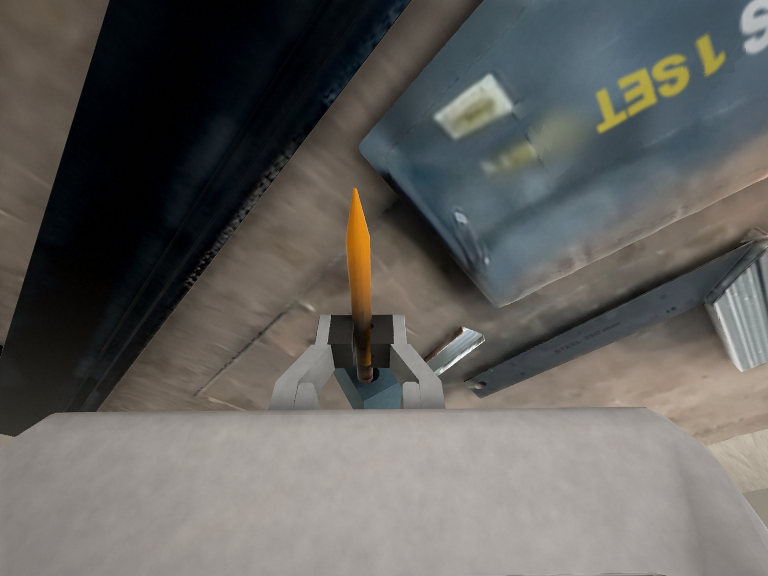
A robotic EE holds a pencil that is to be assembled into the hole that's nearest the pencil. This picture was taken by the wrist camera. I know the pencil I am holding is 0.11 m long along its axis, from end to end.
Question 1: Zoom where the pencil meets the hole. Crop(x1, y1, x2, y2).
crop(320, 330, 420, 430)
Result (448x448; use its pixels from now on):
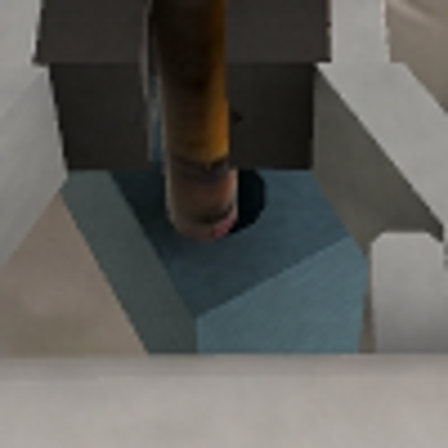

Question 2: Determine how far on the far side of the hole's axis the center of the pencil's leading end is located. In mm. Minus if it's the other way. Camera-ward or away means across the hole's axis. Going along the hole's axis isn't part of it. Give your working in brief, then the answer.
Leading end at (203, 217), hole at (221, 195)
Gap along the axis ≈ 0.5 mm
Pushed straight in, it lands at (204, 219)
Its miss has a component of 23.1 px toward the camera
Scale that way ≈ 7.11 px/mm
Offset = 23.1 / 7.11 = 3.2 mm
So: -3.2

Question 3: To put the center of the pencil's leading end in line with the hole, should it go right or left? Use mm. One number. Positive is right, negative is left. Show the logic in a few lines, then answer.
Leading end at (203, 217), hole at (221, 195)
Gap along the axis ≈ 0.5 mm
Pushed straight in, it lands at (204, 219)
Its miss has a component of 18.8 px left
Scale that way ≈ 8.21 px/mm
Offset = 18.8 / 8.21 = 2.3 mm
So: 2.3

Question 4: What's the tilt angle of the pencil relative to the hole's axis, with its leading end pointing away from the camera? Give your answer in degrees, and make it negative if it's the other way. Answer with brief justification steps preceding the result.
Leading end at (203, 217)
30 mm back along its center line: (195, 73)
If it were straight, that would be at (194, 59)
The difference has a component of 13.7 px toward the camera
At about 7.44 px/mm, that's 13.7 / 7.44 = 1.8 mm
Its tail end leans asin(1.8 / 30) = 3° that way, so its leading end points away from the camera
So: 3
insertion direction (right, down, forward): [0.00, 0.75, 0.66]
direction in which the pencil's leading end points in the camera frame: [-0.01, 0.71, 0.70]
